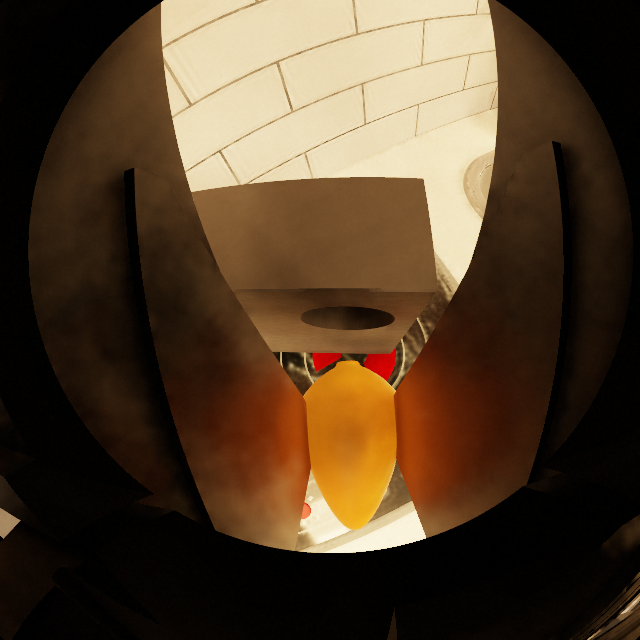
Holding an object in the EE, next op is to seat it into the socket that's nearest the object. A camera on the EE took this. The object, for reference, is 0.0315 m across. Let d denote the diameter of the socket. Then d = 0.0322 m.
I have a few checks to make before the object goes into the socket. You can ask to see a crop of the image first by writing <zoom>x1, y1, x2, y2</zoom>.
<zoom>220, 250, 590, 620</zoom>
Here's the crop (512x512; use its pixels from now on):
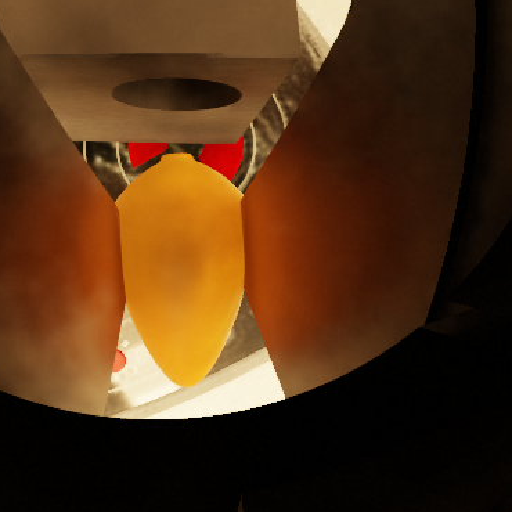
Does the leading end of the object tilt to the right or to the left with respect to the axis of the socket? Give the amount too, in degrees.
left, 5 deg
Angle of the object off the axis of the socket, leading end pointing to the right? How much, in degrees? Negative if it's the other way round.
-5
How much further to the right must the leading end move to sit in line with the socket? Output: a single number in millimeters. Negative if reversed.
-0.3
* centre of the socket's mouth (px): [176, 96]
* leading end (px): [176, 153]
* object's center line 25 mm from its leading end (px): [182, 260]
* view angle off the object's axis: 83 deg
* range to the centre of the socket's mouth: 10.5 cm
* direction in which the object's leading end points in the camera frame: [-0.05, -0.97, 0.25]
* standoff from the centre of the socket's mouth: 14.2 mm
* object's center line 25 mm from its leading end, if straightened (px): [172, 260]
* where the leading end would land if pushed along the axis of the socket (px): [177, 95]
